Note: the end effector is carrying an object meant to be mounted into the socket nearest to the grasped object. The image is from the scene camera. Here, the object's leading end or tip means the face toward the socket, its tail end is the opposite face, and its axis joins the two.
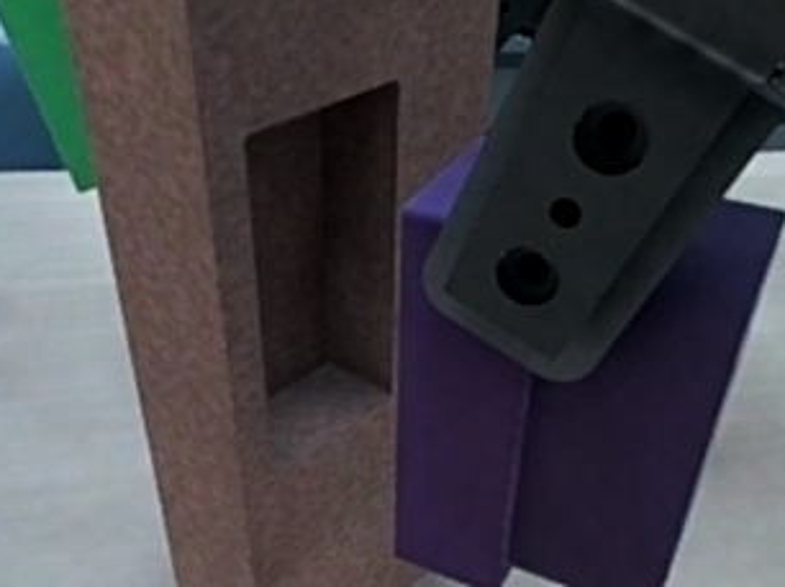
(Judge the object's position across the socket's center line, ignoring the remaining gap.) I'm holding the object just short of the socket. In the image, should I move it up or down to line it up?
up
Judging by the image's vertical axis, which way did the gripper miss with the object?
Down
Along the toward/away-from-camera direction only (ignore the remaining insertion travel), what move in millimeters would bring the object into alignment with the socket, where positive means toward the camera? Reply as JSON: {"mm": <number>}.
{"mm": -2}
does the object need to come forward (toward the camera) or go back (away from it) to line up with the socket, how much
back, 2 mm
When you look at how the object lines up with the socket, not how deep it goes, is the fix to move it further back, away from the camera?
Yes
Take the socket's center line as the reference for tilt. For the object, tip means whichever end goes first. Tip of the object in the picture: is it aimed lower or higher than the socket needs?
lower
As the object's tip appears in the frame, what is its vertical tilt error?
Tip tilted down
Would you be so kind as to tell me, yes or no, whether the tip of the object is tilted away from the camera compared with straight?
No
